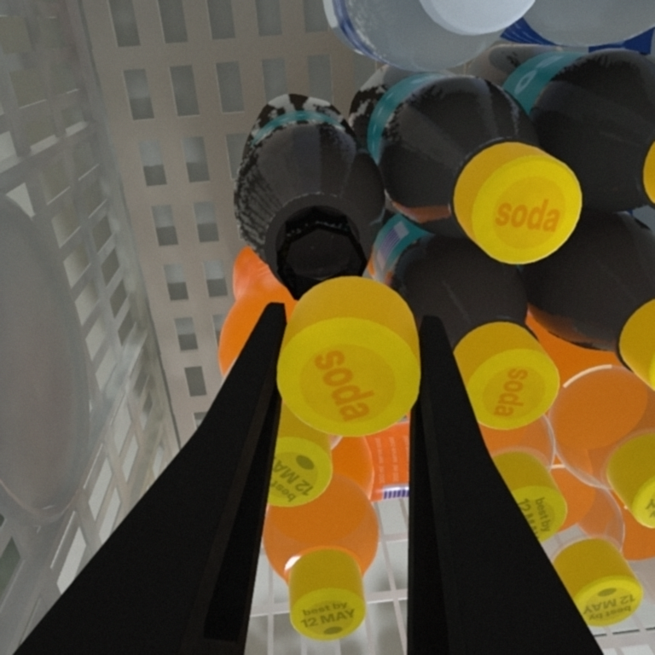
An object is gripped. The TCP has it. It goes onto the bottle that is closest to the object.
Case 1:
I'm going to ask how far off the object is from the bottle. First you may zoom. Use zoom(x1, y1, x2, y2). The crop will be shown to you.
zoom(230, 180, 490, 440)
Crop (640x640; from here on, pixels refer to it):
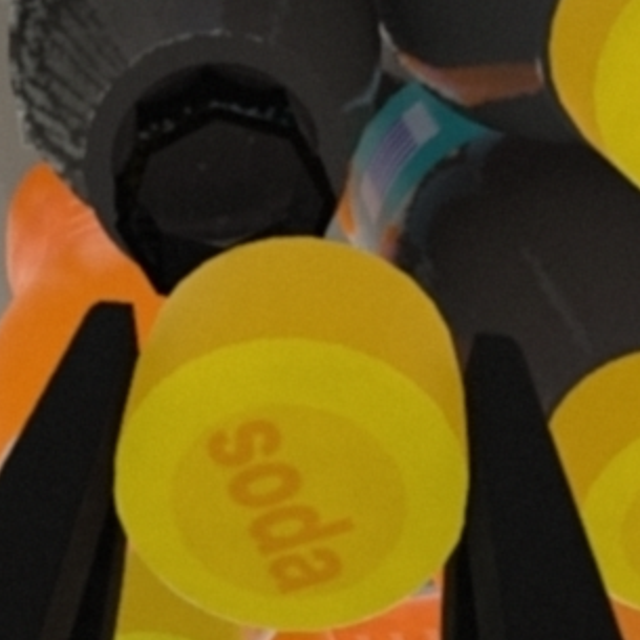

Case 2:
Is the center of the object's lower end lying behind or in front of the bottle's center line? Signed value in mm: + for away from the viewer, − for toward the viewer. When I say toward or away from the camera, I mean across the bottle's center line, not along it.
6

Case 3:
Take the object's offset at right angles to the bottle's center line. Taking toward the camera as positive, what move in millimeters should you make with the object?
6 mm

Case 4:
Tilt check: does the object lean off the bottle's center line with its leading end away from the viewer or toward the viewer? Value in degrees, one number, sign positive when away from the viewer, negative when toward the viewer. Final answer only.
-1

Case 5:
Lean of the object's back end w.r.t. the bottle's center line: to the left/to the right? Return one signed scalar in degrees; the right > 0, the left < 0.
-9

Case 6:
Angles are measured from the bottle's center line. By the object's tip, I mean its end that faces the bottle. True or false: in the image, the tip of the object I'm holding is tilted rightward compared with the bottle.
True

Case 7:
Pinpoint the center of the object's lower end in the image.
(299, 379)

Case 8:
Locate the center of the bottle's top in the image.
(226, 214)

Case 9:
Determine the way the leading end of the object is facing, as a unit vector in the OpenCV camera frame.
[0.08, -0.49, 0.87]

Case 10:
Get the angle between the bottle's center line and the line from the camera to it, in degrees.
21 degrees

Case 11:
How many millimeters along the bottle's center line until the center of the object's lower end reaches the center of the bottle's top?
28 mm

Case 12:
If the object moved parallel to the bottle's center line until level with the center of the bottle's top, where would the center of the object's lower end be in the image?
(268, 256)

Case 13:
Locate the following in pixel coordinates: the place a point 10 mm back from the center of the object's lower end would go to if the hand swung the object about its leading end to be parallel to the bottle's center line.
(313, 435)

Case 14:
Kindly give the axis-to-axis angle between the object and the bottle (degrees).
9 degrees

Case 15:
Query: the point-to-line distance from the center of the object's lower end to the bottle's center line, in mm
7 mm
